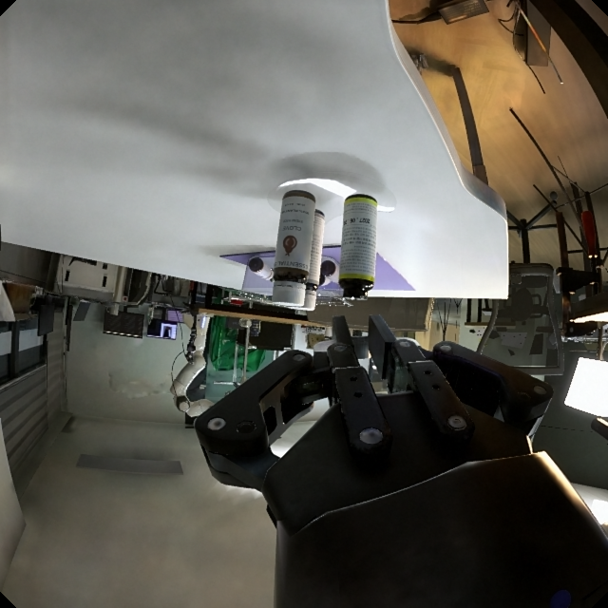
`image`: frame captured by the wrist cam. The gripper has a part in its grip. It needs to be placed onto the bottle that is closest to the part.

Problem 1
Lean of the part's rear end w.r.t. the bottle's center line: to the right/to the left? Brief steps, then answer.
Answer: Leading end at [354, 336]
10 mm back along its center line: [354, 352]
If it were straight, that would be at [352, 352]
The difference has a component of 2.0 px to the right
At about 1.59 px/mm, that's 2.0 / 1.59 = 1.3 mm
Its rear end leans asin(1.3 / 10) = 7° that way, so its leading end points to the left
Answer: Right
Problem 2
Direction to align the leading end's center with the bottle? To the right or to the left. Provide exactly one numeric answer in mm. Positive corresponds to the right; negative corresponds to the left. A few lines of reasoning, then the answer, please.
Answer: Leading end at [354, 336], bottle at [355, 298]
Gap along the axis ≈ 24.6 mm
Pushed straight on, it lands at [357, 297]
Its miss has a component of 2.5 px to the right
Scale that way ≈ 1.55 px/mm
Offset = 2.5 / 1.55 = 1.6 mm
Answer: -1.6
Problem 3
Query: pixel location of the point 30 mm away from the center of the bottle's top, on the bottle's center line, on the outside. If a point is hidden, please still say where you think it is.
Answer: [350, 344]
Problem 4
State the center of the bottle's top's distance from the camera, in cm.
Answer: 18.9 cm
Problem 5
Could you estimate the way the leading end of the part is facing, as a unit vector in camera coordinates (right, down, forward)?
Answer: [-0.02, -0.99, 0.10]
